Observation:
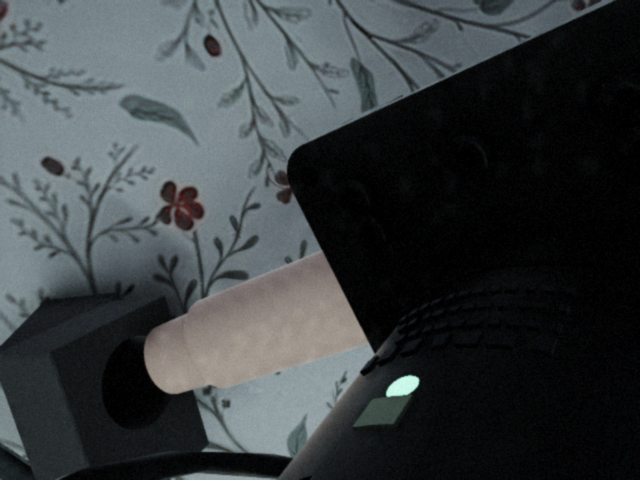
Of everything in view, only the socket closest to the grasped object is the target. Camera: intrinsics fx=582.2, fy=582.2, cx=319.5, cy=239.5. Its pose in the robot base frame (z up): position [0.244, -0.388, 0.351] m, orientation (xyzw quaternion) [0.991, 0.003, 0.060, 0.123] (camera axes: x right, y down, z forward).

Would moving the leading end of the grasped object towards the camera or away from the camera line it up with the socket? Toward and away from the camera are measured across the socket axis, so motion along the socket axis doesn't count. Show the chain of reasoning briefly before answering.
Leading end at [167, 360], socket at [139, 381]
Gap along the axis ≈ 6.3 mm
Pushed straight in, it lands at [154, 360]
Its miss has a component of 13.5 px away from the camera
Scale that way ≈ 2.16 px/mm
Offset = 13.5 / 2.16 = 6.2 mm
Answer: Towards
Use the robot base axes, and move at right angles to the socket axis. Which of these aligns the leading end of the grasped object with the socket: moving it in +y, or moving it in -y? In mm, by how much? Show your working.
Move down in the image ≈ 7.4 mm, along [-0.02, -0.89, 0.45]
Move away from the camera ≈ -6.2 mm, along [0.61, -0.36, -0.70]
y: 7.4 × -0.89 + -6.2 × -0.36 = -4.4 mm
Answer: 4.4 mm -y
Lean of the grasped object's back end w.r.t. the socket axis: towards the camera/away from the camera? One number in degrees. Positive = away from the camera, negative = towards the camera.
5
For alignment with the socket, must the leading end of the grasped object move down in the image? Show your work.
Leading end at [167, 360], socket at [139, 381]
Gap along the axis ≈ 6.3 mm
Pushed straight in, it lands at [154, 360]
Its miss has a component of 21.3 px up in the image
Scale that way ≈ 2.9 px/mm
Offset = 21.3 / 2.9 = 7.3 mm
Answer: Yes
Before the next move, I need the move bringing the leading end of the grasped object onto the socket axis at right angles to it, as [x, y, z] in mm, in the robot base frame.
[-3.9, -4.3, 7.7]
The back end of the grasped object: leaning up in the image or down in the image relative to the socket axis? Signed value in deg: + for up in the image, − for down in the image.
14
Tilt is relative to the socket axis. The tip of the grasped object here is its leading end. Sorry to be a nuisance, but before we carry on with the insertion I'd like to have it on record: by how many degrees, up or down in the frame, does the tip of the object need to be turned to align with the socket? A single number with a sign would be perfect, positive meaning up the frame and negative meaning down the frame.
+14°
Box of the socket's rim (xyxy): [101, 336, 173, 430]
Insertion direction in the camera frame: [-0.86, 0.13, 0.50]
